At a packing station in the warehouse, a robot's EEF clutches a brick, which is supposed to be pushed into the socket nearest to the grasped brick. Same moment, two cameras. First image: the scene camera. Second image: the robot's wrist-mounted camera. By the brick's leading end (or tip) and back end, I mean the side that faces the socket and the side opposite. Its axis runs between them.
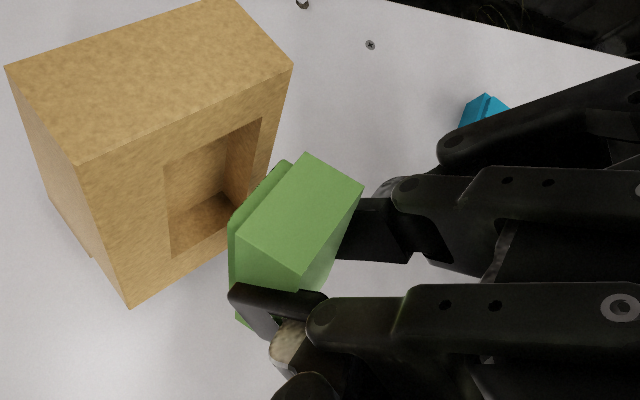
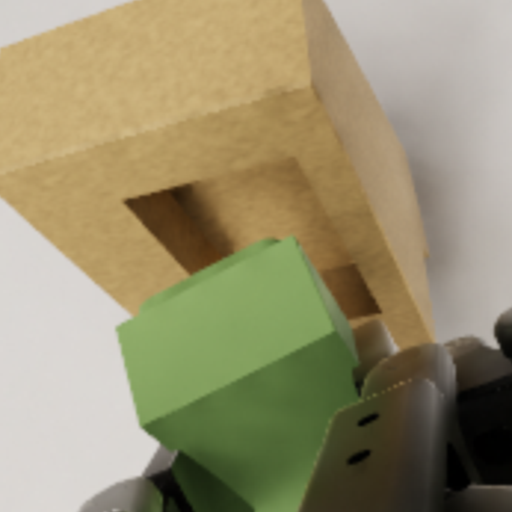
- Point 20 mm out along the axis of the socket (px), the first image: (247, 241)
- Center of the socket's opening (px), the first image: (211, 196)
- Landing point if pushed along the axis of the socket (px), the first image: (214, 187)
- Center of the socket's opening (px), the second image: (268, 263)
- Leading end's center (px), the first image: (253, 237)
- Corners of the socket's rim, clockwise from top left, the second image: (121, 200), (294, 155), (382, 312), (249, 339)
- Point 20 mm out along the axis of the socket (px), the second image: (273, 354)
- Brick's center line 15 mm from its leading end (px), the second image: (293, 415)

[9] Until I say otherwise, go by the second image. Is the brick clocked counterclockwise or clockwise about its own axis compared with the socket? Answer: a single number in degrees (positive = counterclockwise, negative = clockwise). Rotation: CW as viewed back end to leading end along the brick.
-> 1
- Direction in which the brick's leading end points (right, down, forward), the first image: [-0.84, -0.51, 0.17]
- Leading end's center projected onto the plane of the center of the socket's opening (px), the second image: (263, 251)

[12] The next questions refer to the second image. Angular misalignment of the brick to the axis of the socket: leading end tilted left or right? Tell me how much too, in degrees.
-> 15° left
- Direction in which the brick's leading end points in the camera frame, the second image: [-0.27, -0.69, 0.67]
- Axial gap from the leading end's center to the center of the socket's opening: 21 mm
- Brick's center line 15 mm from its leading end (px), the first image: (293, 262)

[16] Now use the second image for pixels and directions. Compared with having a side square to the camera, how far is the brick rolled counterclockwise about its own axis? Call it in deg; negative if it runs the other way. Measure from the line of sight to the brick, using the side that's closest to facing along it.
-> 11
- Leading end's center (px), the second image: (268, 350)

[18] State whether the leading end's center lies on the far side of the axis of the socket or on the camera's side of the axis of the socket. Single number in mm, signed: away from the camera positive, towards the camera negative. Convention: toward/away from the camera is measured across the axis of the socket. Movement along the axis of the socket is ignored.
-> -5
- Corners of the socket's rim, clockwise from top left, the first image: (162, 166), (262, 116), (242, 216), (171, 259)

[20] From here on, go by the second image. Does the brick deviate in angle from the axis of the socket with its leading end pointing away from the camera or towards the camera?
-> Away

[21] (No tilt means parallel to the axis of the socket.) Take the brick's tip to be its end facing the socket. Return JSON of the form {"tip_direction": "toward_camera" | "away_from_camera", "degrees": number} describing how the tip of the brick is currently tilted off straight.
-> {"tip_direction": "away_from_camera", "degrees": 11}
